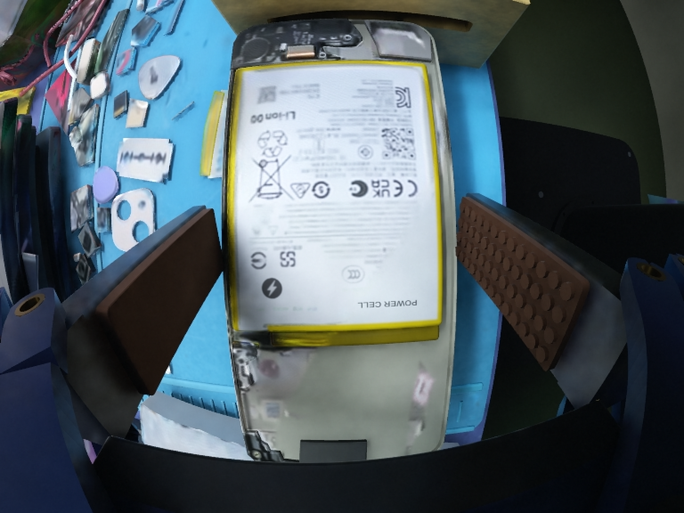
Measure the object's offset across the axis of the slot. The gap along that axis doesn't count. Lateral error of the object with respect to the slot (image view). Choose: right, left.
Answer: Left

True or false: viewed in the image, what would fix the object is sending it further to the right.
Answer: True

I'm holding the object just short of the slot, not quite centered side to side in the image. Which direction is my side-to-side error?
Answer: Leftward.

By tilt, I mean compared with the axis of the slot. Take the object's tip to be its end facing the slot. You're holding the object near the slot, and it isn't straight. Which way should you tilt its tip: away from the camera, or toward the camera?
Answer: toward

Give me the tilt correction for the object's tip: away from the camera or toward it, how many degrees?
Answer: Toward the camera, 3.9°

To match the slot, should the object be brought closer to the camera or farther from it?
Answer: Closer

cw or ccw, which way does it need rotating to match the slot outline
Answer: ccw

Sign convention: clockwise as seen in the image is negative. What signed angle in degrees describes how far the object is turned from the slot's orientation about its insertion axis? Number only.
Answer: -4.8

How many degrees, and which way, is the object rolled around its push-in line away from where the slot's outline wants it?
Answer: 4.8° clockwise.

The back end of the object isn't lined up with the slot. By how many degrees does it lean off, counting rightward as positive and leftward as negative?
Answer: +2.1°

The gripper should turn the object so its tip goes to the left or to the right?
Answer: So the tip goes to the right.
